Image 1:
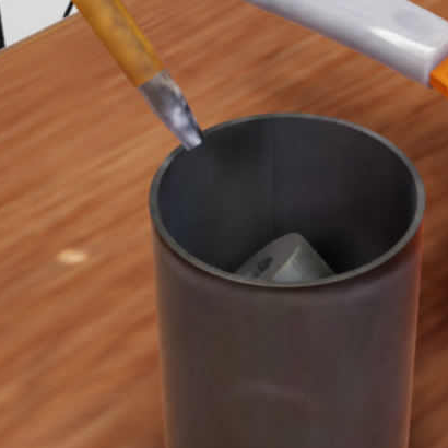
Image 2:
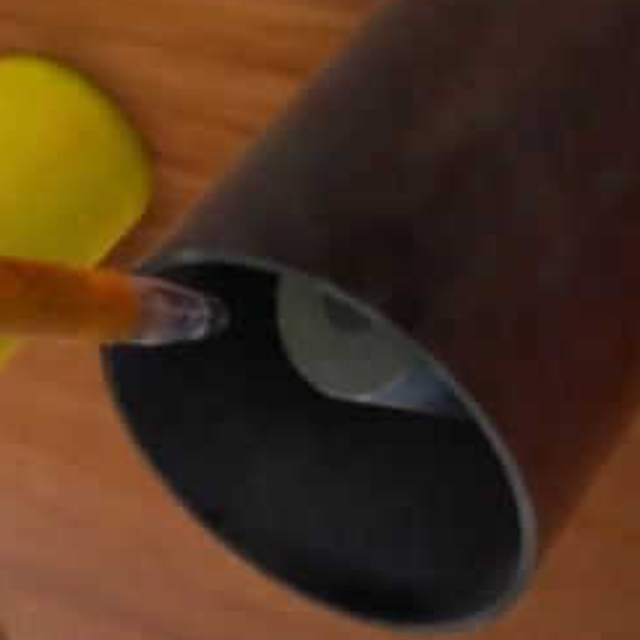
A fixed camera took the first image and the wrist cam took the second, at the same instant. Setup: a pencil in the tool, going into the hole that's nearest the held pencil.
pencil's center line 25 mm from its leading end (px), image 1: (105, 12)
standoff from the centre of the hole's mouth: 22 mm

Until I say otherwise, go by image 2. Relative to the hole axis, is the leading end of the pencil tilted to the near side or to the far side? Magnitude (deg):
far side, 6 deg

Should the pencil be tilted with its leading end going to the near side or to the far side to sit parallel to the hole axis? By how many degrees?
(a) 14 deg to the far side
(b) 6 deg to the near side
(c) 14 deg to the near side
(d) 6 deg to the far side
b

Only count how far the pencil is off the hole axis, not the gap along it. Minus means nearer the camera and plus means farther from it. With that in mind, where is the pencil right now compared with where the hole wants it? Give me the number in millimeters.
-5 mm

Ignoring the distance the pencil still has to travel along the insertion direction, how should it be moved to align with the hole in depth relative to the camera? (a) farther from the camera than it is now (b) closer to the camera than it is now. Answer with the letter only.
a
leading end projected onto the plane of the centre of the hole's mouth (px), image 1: (286, 246)
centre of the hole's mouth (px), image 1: (256, 271)
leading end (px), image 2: (212, 317)
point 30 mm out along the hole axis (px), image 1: (133, 133)
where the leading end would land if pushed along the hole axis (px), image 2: (386, 348)
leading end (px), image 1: (196, 143)
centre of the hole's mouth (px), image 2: (351, 297)

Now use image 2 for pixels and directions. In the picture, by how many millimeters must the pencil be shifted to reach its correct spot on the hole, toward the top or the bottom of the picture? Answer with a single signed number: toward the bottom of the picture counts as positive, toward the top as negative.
-4 mm
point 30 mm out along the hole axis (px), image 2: (114, 249)
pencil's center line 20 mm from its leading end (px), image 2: (49, 301)

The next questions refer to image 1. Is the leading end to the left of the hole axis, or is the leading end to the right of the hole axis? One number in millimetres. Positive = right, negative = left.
+6

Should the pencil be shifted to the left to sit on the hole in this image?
Yes
